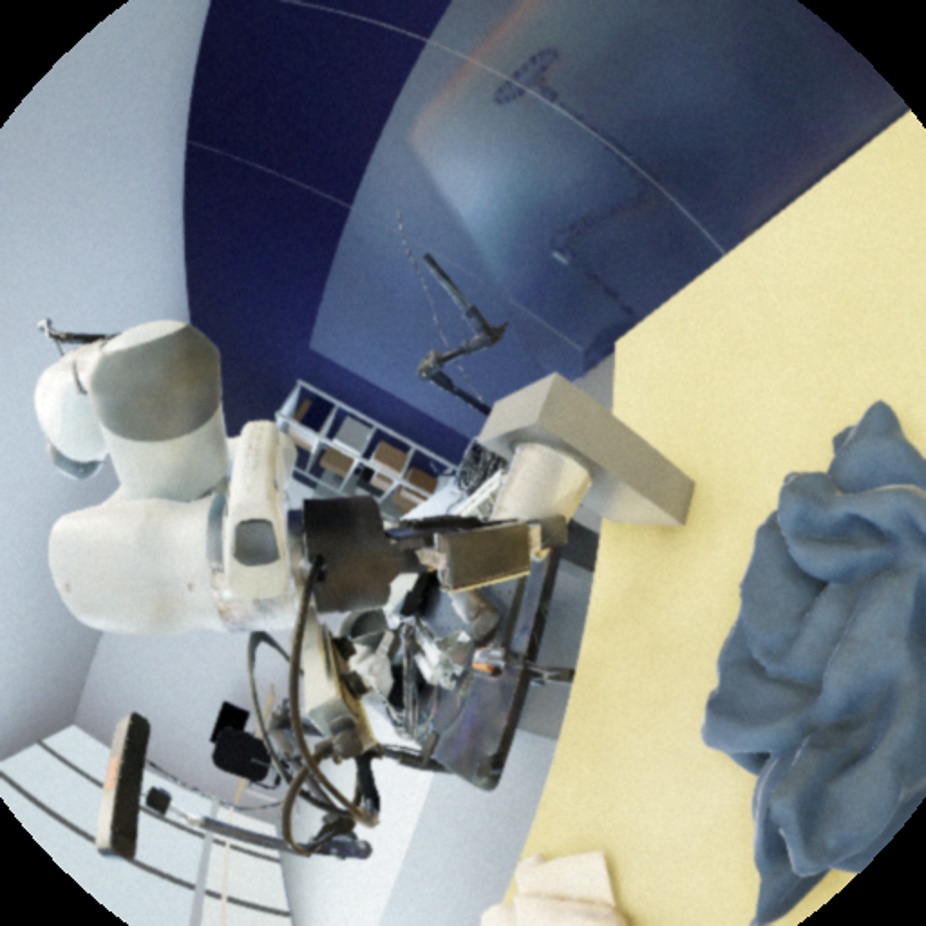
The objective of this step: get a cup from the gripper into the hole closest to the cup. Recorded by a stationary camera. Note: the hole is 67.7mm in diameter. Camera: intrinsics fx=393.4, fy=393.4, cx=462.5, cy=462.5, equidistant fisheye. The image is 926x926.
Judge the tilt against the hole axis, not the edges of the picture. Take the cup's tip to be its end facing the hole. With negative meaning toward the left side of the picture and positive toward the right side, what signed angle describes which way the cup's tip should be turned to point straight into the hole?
-5°
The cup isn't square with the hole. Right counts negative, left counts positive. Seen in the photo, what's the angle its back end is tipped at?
5°
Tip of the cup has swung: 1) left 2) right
2
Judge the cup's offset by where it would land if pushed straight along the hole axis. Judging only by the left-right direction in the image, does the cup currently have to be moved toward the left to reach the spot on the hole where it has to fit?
Yes
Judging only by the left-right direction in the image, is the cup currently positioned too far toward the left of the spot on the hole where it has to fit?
No
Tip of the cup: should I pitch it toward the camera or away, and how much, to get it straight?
Toward, 3°
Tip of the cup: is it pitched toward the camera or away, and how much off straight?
Away, 3°
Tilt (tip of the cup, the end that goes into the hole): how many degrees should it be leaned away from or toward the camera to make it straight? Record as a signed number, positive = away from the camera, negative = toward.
-3°
